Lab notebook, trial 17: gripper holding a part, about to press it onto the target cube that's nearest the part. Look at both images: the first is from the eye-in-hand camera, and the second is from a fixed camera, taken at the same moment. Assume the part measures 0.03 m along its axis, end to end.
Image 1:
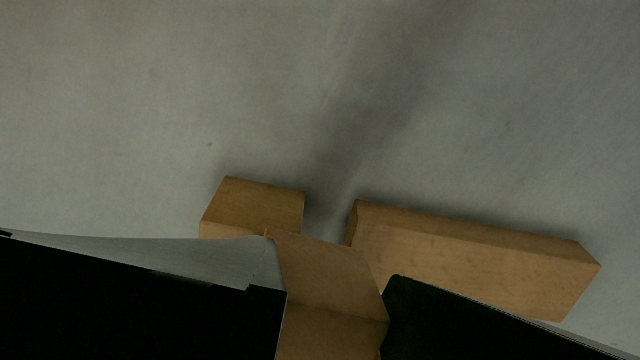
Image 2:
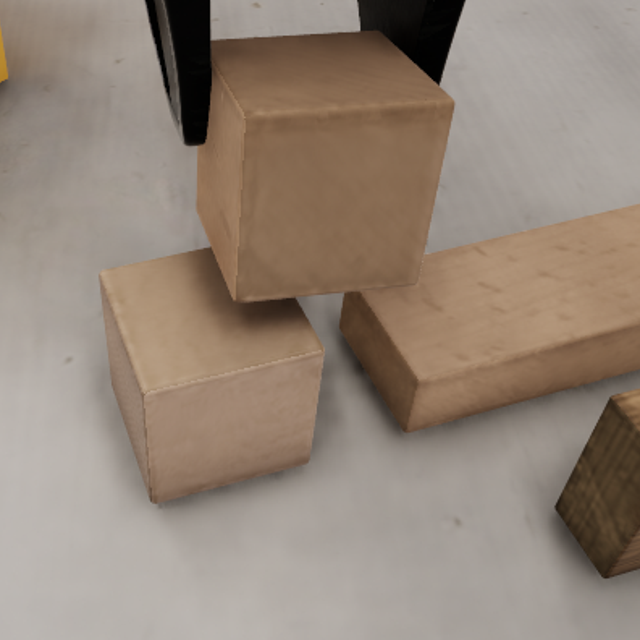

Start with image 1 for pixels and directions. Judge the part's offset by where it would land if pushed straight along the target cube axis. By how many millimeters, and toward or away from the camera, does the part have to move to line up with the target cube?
3.7 mm away from the camera.

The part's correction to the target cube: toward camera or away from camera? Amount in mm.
Away from camera, 3.7 mm.

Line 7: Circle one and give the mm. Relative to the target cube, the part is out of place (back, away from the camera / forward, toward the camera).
Forward, toward the camera, 3.7 mm

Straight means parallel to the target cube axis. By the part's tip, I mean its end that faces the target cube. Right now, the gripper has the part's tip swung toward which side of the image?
Left

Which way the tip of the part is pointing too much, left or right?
It points too much to the left.

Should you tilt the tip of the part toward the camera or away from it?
toward

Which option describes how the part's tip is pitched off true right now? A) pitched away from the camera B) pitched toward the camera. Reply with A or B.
A

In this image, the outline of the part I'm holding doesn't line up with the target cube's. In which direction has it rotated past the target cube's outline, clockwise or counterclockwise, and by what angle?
Clockwise, 6°.

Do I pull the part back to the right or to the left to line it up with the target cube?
left

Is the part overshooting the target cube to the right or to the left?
right
